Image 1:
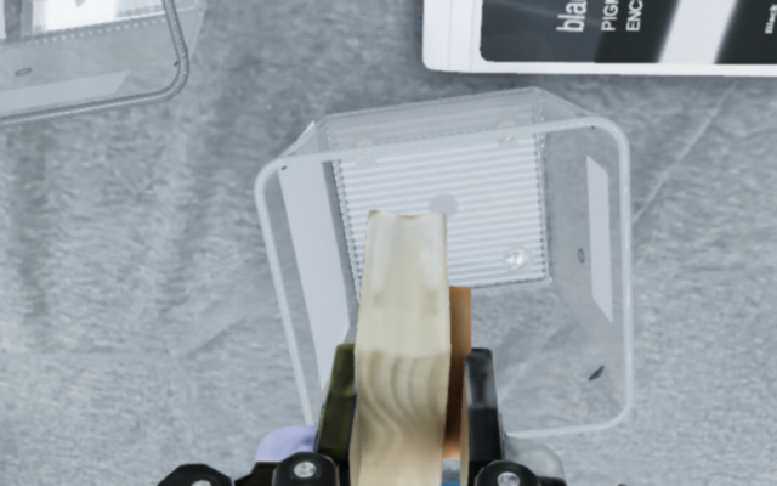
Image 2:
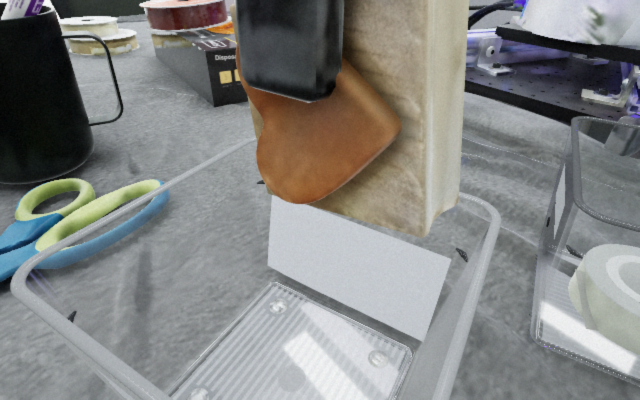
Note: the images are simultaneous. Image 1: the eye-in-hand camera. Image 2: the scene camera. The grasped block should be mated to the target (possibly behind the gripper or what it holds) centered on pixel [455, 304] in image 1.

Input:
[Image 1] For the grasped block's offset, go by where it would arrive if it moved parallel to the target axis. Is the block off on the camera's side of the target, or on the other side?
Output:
the camera's side
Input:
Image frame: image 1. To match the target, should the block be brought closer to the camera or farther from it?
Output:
Farther
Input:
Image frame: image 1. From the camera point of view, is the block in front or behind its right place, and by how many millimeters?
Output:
In front, 12.4 mm
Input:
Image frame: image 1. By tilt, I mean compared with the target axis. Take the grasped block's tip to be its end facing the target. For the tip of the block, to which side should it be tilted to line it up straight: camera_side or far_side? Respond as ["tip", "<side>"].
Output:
["tip", "far_side"]
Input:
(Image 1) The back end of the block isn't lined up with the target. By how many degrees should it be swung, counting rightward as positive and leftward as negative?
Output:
+3°
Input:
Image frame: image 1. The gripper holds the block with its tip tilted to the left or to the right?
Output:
The tip is tilted to the right.
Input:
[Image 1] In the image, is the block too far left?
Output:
Yes
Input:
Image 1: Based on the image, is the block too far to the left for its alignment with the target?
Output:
Yes
